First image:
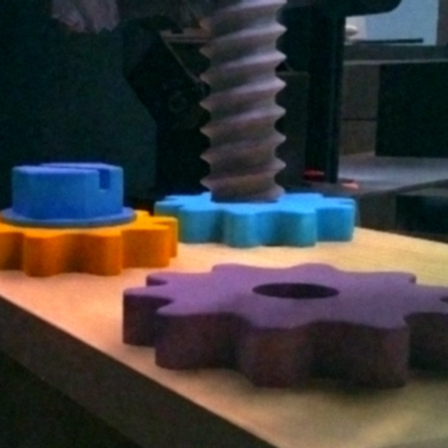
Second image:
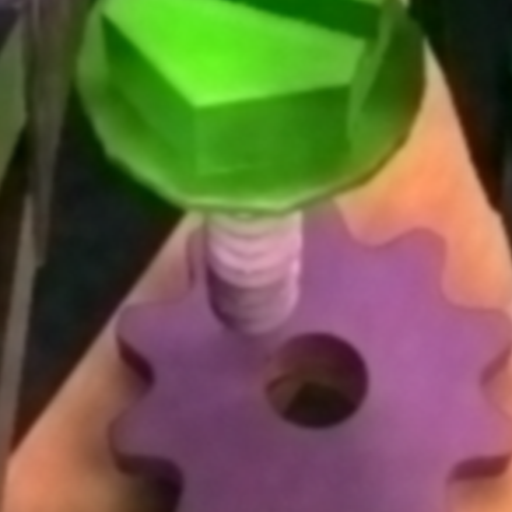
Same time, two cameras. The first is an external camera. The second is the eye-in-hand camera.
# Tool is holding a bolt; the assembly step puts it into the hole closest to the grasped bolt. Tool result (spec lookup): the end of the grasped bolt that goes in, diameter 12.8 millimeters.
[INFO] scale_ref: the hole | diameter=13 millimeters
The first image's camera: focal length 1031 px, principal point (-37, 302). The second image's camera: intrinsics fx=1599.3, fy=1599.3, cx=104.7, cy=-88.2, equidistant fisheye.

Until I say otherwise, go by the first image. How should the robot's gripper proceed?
Move the bolt 7.8 mm right and 5.2 mm to the far side. Then push it straight in.
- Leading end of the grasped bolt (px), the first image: (246, 201)
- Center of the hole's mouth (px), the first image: (295, 290)
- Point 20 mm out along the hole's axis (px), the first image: (300, 164)
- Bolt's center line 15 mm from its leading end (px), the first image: (246, 102)
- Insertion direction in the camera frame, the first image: [0.02, 0.98, 0.21]
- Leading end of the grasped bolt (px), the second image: (253, 296)
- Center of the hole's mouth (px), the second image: (315, 379)
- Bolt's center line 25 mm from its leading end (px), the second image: (252, 190)
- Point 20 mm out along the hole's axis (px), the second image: (321, 314)
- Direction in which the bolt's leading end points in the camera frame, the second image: [0.08, 0.65, 0.75]
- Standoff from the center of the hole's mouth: 14.8 mm
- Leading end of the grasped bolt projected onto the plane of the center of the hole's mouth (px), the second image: (253, 345)
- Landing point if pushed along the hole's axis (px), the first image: (243, 295)
